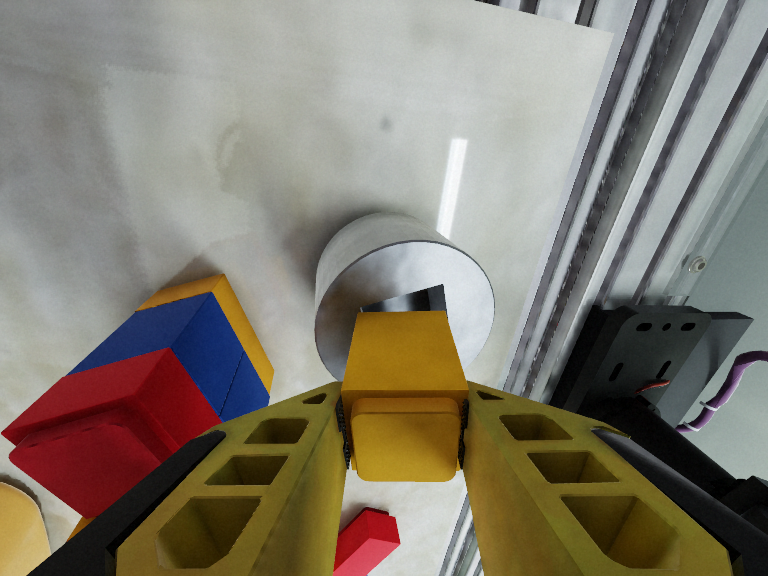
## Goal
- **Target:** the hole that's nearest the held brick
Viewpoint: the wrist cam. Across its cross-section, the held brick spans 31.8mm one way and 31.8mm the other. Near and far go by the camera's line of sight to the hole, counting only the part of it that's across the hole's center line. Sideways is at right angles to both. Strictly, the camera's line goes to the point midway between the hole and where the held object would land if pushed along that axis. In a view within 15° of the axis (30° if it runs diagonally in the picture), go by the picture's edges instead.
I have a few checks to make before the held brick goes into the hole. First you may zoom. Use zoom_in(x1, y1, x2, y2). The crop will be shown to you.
zoom_in(250, 280, 510, 540)
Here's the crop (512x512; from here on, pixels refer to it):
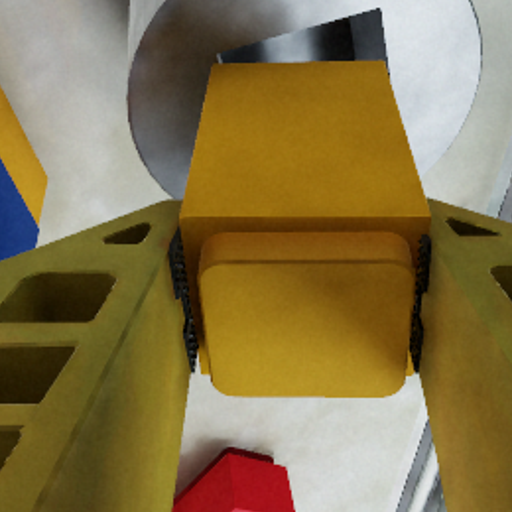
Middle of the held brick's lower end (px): [298, 131]
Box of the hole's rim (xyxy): [216, 6, 398, 181]
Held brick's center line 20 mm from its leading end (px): [301, 206]
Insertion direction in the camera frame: [-0.19, -0.43, 0.88]
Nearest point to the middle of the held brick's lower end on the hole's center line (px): [320, 111]
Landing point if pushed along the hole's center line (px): [293, 117]
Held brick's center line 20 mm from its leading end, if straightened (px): [328, 204]
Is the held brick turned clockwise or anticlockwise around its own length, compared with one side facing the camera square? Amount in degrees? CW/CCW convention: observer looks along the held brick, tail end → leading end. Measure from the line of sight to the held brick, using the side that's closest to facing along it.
Clockwise, 1°
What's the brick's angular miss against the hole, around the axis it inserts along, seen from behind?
10 degrees clockwise
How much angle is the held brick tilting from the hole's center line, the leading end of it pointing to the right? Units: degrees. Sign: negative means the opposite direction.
+12
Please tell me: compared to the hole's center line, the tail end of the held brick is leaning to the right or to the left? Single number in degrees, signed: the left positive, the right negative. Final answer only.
+12
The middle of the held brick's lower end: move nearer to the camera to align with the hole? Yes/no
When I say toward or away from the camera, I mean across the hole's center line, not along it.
Yes
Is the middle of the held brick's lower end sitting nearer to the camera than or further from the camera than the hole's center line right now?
Further
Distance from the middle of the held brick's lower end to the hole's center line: 6 mm
